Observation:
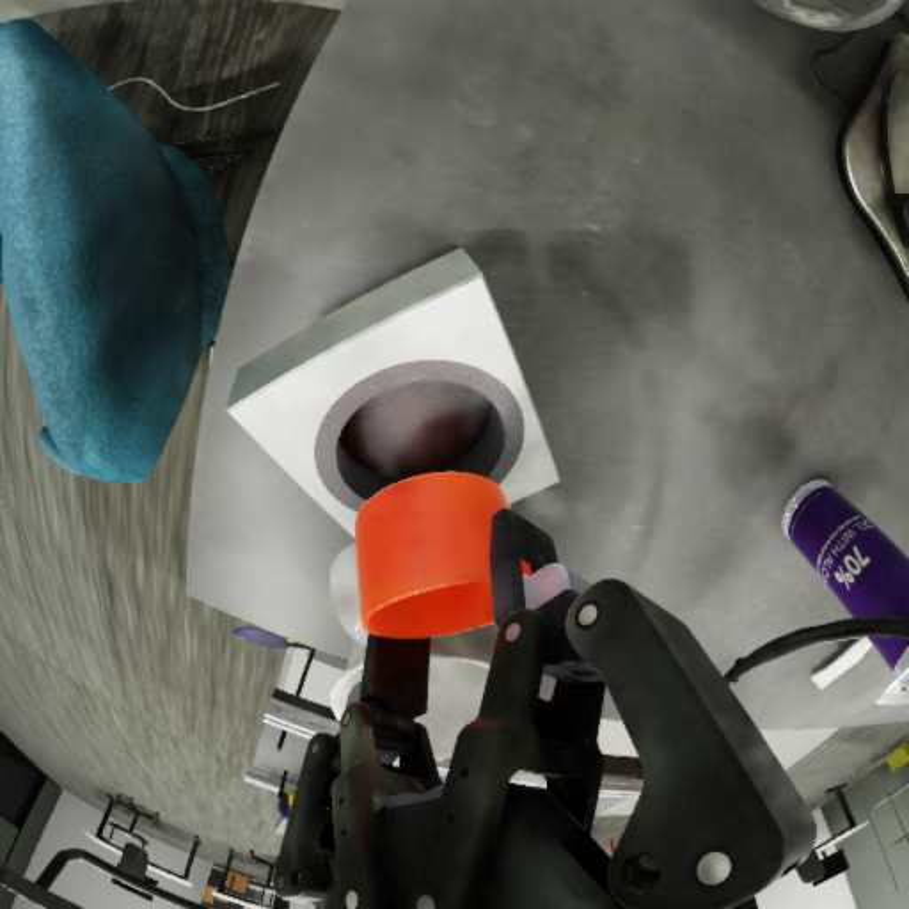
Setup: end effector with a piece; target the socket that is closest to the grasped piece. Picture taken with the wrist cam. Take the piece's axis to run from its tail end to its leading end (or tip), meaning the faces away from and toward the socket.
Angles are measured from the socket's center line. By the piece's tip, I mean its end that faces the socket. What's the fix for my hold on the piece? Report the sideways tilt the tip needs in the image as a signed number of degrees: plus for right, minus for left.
-2.0°

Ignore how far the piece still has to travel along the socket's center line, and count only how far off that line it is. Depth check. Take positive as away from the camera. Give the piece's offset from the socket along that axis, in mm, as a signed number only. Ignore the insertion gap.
+15

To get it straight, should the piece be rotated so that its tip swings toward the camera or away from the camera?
Away from the camera

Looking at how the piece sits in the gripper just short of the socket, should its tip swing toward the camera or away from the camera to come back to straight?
Its tip should swing 10.3° away from the camera.
